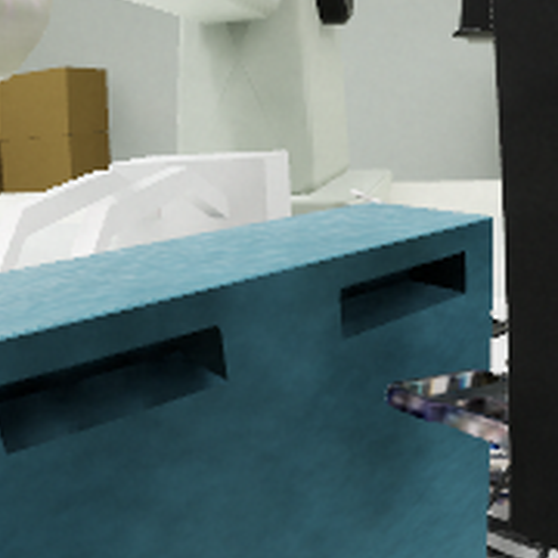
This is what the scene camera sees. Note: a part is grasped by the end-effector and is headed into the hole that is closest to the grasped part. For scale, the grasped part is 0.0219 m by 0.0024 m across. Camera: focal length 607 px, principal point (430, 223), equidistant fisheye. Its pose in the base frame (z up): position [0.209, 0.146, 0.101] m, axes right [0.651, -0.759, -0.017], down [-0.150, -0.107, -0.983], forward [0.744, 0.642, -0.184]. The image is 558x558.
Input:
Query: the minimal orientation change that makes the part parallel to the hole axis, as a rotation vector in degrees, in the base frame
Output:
[0, 0, 0]
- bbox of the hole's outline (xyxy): [339, 250, 466, 340]

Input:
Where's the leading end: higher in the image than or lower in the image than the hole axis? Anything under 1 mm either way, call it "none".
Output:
lower

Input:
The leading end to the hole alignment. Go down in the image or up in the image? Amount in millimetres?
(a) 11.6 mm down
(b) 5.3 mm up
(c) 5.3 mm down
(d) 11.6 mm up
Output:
d
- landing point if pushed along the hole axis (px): (400, 371)
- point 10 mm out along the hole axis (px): (465, 304)
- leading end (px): (432, 382)

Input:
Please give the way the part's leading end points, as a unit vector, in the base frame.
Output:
[-0.01, 1.00, 0.00]

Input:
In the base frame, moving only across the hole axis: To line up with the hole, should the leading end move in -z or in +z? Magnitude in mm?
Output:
+z, 11.7 mm

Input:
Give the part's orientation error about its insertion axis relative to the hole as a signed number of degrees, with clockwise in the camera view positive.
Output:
14°

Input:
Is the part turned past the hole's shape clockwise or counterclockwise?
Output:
clockwise
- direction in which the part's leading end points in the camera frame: [-0.76, -0.11, 0.64]
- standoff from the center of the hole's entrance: 6.1 mm

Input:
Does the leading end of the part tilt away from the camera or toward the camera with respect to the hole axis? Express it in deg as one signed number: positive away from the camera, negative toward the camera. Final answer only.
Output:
0
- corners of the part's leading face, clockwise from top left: (380, 382), (476, 367), (474, 381), (378, 400)
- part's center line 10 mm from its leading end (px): (490, 402)
